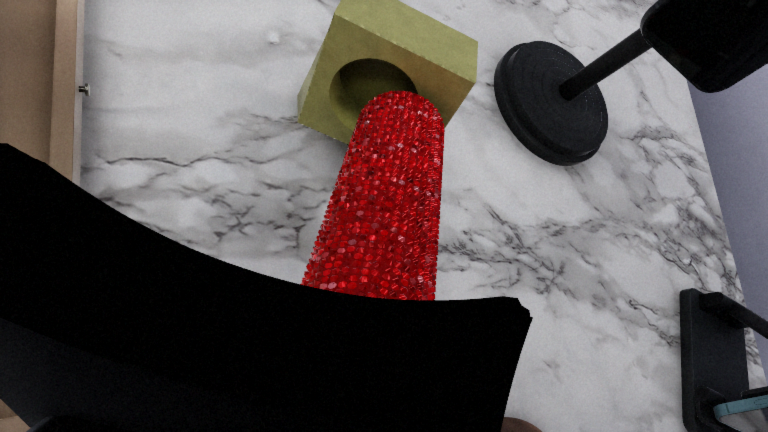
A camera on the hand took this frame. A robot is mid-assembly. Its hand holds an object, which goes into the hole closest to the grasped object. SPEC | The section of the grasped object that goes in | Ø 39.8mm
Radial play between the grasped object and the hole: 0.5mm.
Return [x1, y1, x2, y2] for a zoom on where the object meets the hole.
[190, 0, 520, 330]
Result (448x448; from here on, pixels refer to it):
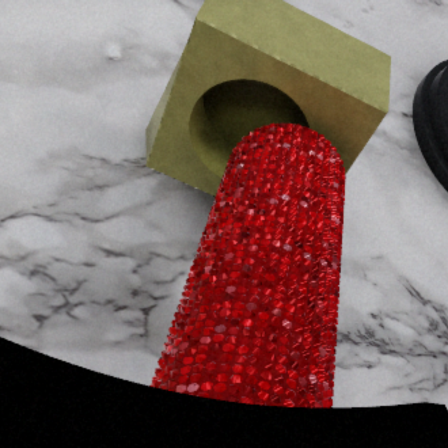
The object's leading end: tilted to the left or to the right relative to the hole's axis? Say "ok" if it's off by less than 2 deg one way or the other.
ok
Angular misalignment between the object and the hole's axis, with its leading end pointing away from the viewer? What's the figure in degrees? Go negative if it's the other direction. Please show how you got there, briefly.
If it were straight, the object would be seen about 37° from end-on
It's seen about 32° from end-on
Its back end leans 37 - 32 = 5° toward the viewer, so its leading end points away from the viewer
=> 5
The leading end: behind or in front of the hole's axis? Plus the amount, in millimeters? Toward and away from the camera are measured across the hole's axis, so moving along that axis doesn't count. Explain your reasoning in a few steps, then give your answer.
Leading end at (286, 173), hole at (249, 137)
Gap along the axis ≈ 3.8 mm
Pushed straight in, it lands at (288, 166)
Its miss has a component of 17.1 px away from the viewer
Scale that way ≈ 2.51 px/mm
Offset = 17.1 / 2.51 = 6.8 mm
=> 6.8 mm behind
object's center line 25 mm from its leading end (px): (278, 216)
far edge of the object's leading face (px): (273, 217)
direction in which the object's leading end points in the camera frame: [0.13, -0.67, 0.73]
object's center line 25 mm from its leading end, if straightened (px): (275, 221)
